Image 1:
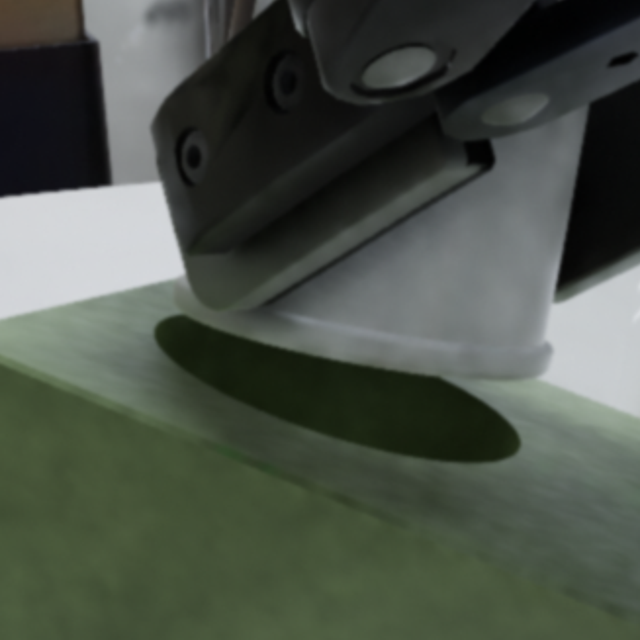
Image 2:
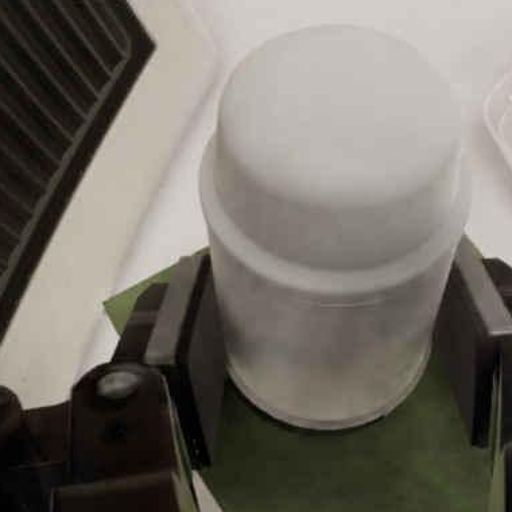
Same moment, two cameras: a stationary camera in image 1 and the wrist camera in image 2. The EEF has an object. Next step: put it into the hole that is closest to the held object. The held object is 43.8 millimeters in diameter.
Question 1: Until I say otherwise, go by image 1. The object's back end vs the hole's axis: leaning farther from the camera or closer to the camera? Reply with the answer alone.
farther
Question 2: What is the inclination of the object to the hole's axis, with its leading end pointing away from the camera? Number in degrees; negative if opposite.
-5
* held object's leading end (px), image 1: (358, 341)
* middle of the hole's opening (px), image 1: (339, 382)
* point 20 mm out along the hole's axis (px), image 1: (393, 214)
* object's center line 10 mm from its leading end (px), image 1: (376, 253)
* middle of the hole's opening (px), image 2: (320, 334)
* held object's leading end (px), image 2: (324, 329)
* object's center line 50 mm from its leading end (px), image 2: (339, 189)
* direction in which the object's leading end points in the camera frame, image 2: [-0.08, 0.66, 0.75]
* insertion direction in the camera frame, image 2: [-0.10, 0.55, 0.83]
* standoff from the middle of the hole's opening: 5 mm
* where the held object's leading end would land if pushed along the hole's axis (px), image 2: (323, 336)
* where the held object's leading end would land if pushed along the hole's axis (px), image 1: (344, 384)
